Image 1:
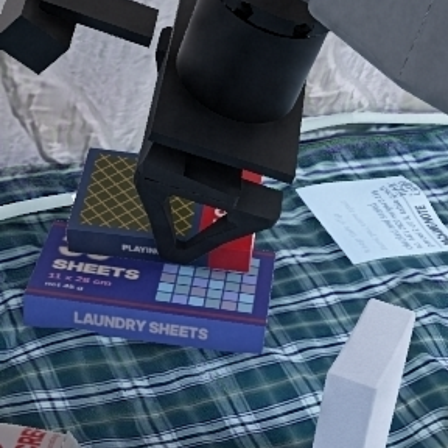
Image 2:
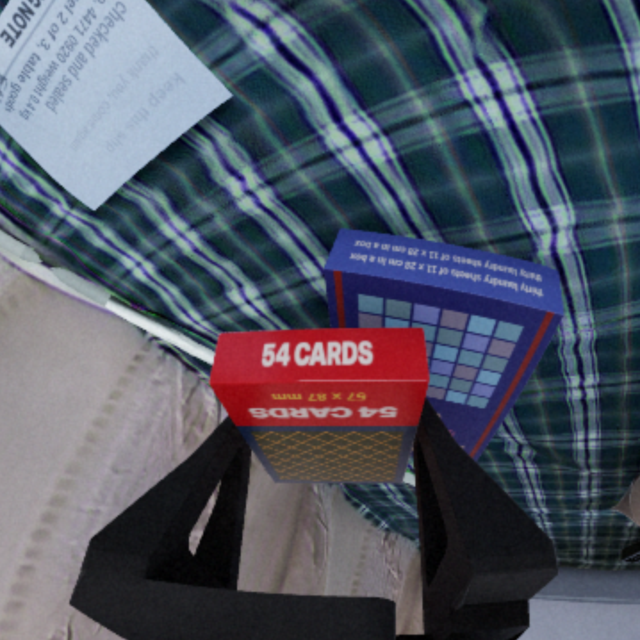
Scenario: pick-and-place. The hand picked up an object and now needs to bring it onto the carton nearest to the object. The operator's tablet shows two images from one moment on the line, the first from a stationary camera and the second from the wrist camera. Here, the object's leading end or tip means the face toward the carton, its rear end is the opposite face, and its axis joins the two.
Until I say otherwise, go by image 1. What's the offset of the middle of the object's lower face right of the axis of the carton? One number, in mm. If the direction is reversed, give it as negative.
3.4
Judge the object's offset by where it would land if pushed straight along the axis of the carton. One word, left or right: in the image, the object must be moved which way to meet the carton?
left
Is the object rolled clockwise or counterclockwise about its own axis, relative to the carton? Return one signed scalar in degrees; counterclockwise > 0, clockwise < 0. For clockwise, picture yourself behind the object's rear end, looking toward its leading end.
0
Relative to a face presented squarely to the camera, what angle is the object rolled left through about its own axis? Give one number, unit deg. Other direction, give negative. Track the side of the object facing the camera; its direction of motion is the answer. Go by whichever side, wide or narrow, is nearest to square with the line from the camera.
8
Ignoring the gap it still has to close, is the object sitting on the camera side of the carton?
No
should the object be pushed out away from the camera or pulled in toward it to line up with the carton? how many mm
pulled in toward the camera, 32.2 mm
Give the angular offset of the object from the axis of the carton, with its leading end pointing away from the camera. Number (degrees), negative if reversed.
13
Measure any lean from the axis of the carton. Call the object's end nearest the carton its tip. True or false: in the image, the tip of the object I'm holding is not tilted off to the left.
True
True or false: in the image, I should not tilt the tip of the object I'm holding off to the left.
False
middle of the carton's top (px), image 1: (157, 271)
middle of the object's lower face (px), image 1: (168, 221)
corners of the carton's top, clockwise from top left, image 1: (53, 218), (277, 251), (266, 327), (22, 294)
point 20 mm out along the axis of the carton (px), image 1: (159, 238)
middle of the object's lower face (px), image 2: (331, 402)
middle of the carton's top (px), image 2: (421, 399)
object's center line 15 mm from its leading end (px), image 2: (329, 439)
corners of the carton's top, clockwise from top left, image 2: (321, 267), (566, 315), (471, 471), (341, 442)
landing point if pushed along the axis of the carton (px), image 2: (337, 381)
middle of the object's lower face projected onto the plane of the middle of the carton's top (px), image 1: (166, 236)
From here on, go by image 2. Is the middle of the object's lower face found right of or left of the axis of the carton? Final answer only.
left
